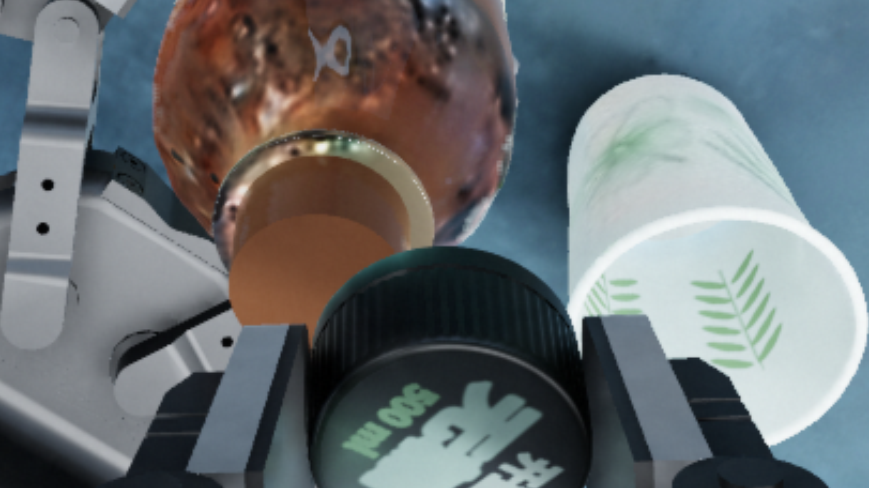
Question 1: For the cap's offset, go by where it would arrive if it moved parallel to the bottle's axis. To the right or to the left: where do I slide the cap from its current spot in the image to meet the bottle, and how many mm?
To the left, 16.5 mm

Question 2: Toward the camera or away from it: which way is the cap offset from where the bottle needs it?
Toward

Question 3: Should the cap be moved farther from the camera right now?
Yes

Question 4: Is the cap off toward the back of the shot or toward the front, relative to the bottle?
Toward the front
